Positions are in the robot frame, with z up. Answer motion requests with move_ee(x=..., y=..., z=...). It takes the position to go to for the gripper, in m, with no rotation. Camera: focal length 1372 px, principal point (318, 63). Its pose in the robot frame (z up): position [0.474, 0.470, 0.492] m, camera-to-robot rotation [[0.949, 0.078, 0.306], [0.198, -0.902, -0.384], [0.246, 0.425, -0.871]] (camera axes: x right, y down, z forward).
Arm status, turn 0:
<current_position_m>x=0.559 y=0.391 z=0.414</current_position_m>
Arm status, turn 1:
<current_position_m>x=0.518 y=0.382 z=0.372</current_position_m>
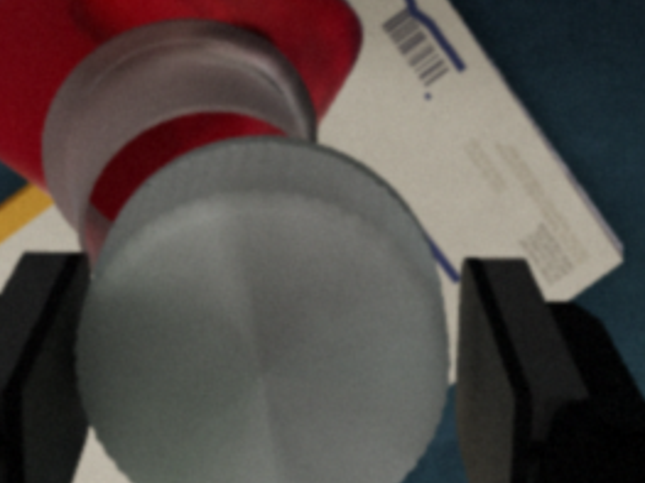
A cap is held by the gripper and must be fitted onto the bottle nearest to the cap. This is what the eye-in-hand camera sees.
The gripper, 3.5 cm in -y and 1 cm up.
move_ee(x=0.518, y=0.347, z=0.382)

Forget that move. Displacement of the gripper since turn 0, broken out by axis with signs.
x=-0.041 y=-0.009 z=-0.042
